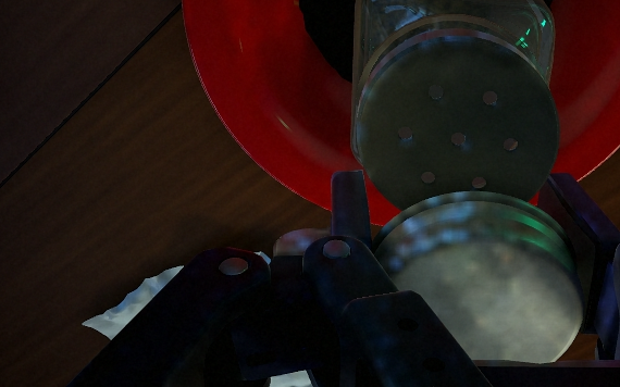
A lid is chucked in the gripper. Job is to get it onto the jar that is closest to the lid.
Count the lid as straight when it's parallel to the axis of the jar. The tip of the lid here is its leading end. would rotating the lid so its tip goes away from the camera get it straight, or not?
yes
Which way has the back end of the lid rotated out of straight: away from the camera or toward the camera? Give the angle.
Away from the camera, 9°
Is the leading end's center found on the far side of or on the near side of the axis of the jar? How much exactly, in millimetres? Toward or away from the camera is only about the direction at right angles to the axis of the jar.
far side, 29.3 mm
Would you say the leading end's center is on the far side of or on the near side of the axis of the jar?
far side
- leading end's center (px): [469, 276]
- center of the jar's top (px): [457, 140]
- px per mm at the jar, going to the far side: 4.5
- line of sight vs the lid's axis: 46°
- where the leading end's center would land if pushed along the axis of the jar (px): [465, 261]
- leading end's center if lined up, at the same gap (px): [461, 153]
